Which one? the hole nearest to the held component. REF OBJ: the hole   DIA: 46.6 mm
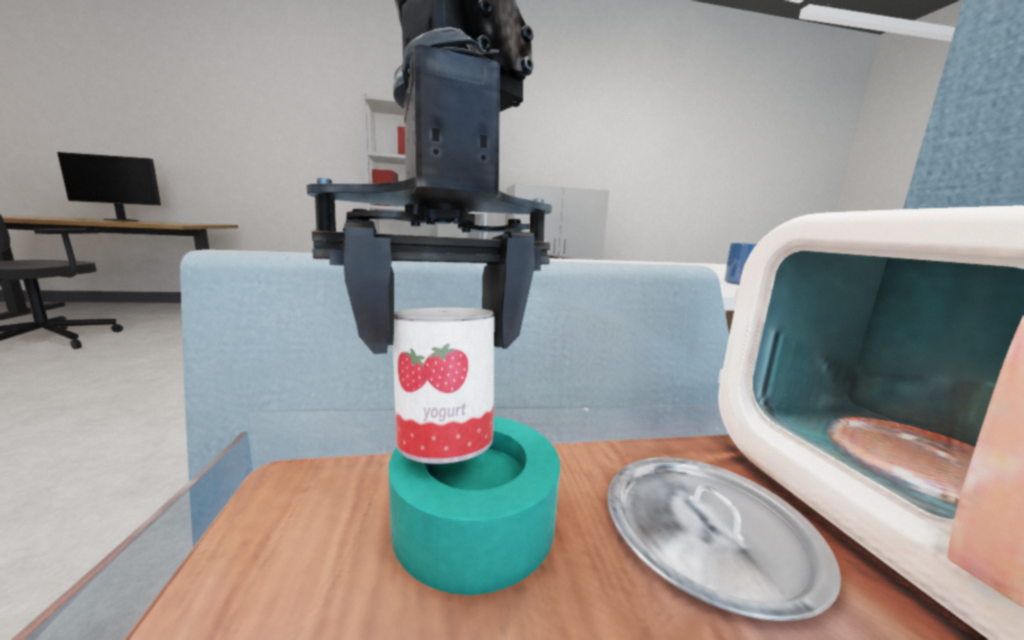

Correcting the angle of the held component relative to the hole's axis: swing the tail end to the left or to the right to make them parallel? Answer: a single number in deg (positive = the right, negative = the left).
1

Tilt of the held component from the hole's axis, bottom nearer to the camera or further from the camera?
nearer

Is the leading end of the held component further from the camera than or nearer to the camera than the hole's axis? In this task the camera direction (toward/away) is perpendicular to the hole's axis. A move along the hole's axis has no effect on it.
further

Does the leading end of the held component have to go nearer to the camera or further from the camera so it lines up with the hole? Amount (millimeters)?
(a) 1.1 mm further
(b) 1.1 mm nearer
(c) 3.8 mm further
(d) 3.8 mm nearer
d

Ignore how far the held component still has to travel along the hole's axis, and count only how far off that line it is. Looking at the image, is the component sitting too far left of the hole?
Yes
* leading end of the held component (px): (446, 440)
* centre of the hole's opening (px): (476, 455)
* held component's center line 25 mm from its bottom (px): (445, 388)
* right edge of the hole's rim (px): (525, 454)
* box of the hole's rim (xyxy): [424, 429, 526, 490]
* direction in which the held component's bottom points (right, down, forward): [-0.01, 0.99, 0.12]
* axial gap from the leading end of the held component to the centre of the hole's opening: 5.7 mm
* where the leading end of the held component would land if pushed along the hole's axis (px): (446, 451)
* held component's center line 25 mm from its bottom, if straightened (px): (446, 391)
